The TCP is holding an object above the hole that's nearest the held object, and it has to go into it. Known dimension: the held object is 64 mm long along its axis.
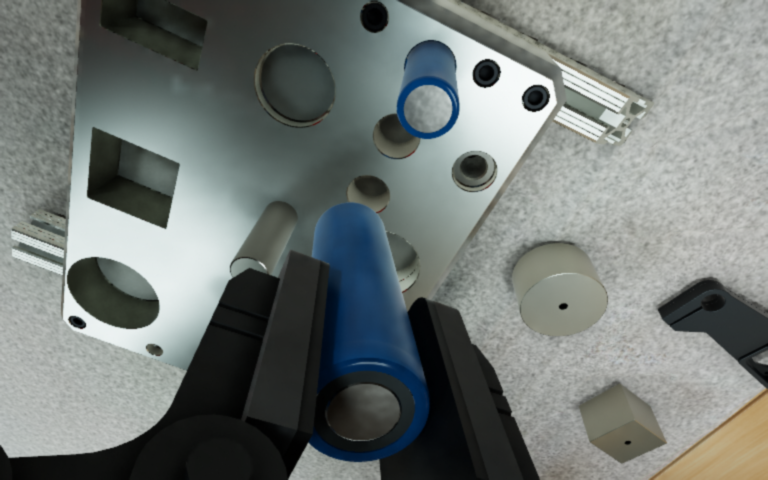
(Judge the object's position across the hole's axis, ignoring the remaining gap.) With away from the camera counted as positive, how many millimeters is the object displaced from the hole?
-2 mm
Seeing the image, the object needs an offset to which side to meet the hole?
The right
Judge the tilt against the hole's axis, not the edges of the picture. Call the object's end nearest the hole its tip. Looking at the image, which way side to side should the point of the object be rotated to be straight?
Right
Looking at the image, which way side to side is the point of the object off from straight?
Left
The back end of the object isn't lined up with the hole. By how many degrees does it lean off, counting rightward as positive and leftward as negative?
+8°
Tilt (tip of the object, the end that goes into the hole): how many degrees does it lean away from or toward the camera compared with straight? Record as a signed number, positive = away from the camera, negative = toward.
13°
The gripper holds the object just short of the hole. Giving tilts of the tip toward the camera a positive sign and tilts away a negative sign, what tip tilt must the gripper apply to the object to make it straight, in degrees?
+13°
